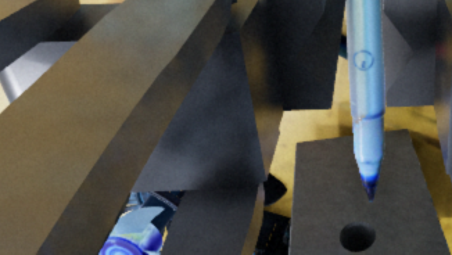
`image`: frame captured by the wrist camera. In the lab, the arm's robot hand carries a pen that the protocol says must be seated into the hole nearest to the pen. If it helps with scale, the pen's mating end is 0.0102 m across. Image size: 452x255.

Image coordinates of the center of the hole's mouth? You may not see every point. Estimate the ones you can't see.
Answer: x=357, y=235
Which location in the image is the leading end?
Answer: x=371, y=202
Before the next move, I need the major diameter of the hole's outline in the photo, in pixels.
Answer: 37 px
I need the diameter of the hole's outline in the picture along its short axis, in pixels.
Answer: 30 px
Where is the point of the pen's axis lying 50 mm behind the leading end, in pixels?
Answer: x=365, y=39
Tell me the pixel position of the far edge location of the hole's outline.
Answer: x=357, y=221
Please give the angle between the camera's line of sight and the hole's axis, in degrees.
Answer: 42 deg
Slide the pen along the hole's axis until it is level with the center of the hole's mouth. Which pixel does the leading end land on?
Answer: x=372, y=232
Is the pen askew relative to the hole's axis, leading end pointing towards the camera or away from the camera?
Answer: Towards
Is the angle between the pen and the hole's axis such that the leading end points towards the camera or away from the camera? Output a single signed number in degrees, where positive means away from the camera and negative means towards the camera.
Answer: -11
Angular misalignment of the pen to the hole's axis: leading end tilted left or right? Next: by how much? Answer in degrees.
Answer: Left, 1 deg
